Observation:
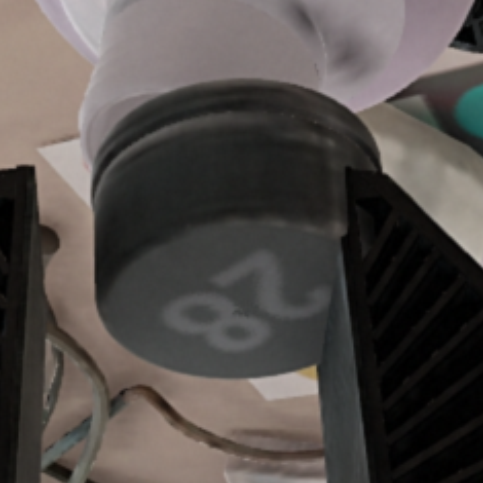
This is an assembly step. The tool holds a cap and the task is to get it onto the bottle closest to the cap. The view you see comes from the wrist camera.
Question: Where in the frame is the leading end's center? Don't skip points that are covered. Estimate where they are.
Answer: (237, 173)

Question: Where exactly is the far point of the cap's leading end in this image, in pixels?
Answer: (215, 257)

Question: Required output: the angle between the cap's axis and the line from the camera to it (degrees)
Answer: 51

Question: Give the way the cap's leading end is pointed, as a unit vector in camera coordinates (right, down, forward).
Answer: [-0.08, -0.79, 0.61]

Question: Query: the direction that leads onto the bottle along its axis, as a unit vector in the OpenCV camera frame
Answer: [0.15, -0.77, 0.62]

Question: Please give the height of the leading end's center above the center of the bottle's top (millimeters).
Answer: 3.9

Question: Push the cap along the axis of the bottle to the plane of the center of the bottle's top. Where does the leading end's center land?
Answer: (243, 146)

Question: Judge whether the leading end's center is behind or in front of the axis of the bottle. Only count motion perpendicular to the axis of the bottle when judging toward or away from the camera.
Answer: In front

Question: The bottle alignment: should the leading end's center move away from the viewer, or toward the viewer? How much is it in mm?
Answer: 4.7 mm away

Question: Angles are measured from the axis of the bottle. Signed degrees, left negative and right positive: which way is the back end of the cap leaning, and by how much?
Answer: +13°

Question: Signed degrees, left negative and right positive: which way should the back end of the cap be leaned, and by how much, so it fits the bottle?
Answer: -13°
